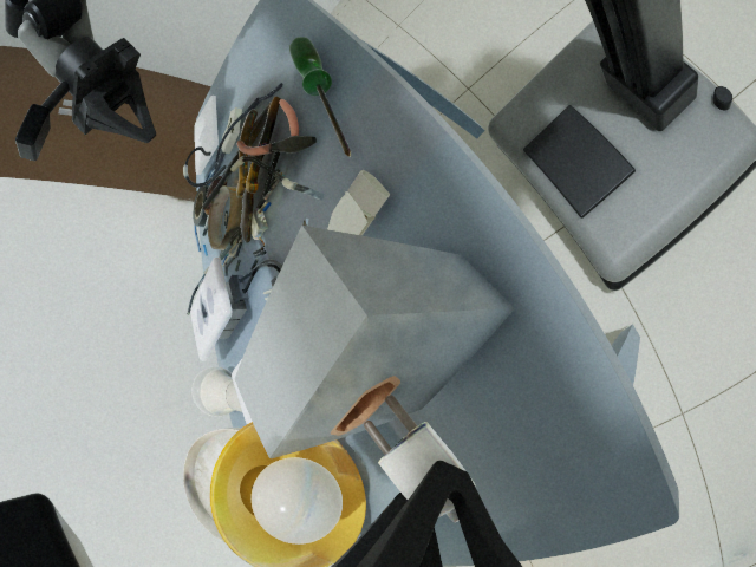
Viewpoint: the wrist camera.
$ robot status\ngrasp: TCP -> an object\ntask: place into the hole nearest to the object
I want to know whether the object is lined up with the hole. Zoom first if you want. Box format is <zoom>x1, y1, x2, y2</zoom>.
<zoom>290, 327, 530, 567</zoom>
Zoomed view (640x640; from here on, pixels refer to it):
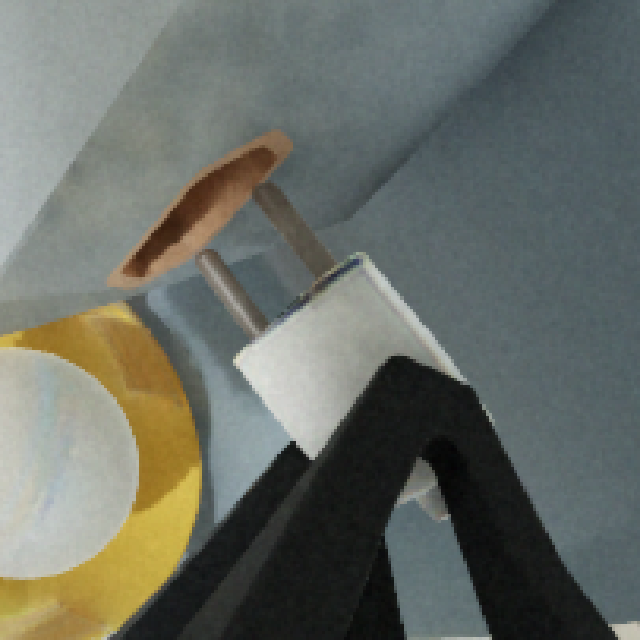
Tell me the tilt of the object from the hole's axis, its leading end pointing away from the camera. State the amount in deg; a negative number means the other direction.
-1.0
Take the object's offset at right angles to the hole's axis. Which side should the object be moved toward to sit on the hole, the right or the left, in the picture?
left
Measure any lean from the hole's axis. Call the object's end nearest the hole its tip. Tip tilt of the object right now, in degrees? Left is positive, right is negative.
+2.8°
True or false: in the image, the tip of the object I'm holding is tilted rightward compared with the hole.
False
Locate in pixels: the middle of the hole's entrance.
(197, 218)
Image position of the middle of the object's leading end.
(229, 220)
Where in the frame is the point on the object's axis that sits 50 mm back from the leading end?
(417, 459)
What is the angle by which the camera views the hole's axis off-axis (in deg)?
73.0°
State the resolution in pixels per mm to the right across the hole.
6.2
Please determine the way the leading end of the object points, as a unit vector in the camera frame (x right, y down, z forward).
[-0.57, -0.64, 0.51]
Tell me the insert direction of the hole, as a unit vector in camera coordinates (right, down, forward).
[-0.53, -0.66, 0.54]
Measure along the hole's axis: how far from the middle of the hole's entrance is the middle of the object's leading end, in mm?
2.0 mm
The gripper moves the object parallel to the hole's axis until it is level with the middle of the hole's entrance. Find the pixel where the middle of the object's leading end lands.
(223, 210)
